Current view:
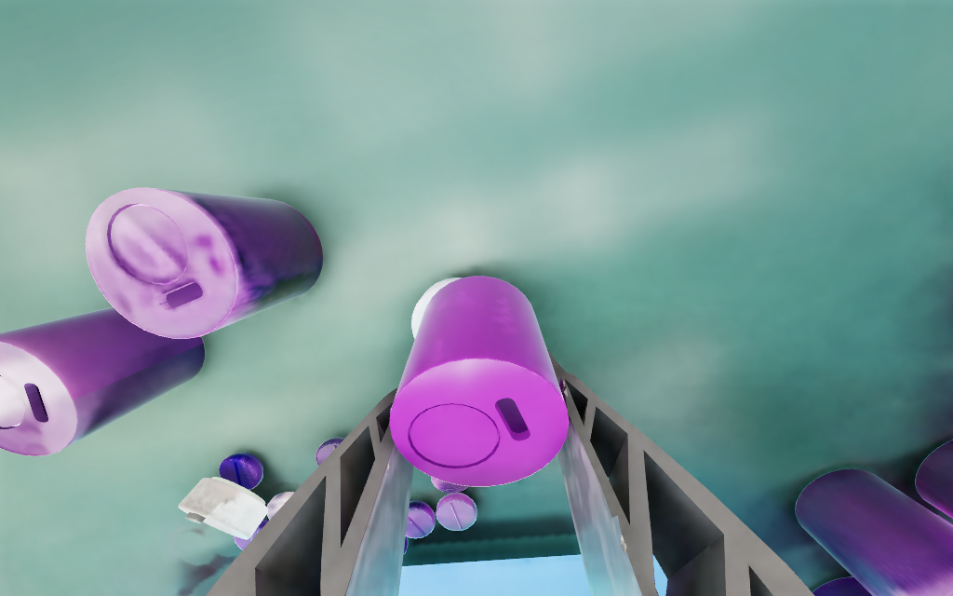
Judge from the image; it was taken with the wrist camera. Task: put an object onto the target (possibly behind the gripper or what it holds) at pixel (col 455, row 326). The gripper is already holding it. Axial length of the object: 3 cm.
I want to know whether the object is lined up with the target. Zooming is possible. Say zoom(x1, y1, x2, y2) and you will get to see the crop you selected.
zoom(380, 230, 670, 520)
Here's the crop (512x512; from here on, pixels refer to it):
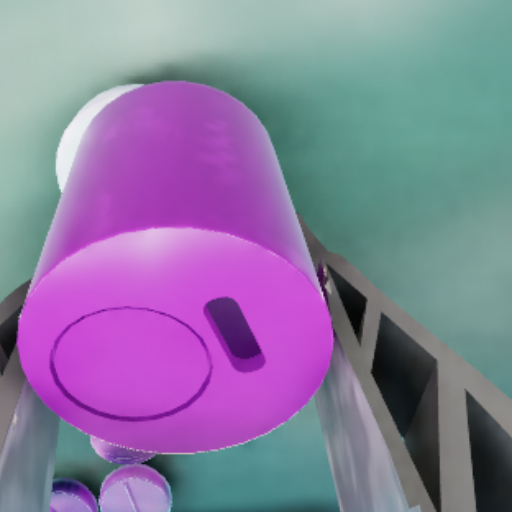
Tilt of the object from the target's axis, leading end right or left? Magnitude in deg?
left, 3.0 deg
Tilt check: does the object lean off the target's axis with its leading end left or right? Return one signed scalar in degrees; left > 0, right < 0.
3.0
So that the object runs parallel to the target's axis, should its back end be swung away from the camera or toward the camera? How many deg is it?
toward, 11.0 deg
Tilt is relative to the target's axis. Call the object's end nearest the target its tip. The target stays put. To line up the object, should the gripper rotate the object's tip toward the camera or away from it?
Rotate the tip 11.0° away from the camera.
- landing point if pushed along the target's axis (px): (176, 162)
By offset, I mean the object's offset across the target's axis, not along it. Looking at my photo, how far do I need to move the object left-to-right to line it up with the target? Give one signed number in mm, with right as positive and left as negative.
-6.0 mm
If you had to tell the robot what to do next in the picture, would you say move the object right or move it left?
I'd say move it left.
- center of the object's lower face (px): (175, 173)
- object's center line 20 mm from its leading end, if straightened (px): (171, 241)
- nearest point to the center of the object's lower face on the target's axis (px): (129, 182)
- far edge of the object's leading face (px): (158, 251)
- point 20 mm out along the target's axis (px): (115, 232)
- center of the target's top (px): (132, 170)
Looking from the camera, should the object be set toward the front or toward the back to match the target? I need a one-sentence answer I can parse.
It should be set toward the back.
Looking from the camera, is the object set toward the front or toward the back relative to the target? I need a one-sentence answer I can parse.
It is set toward the front.
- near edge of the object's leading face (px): (194, 81)
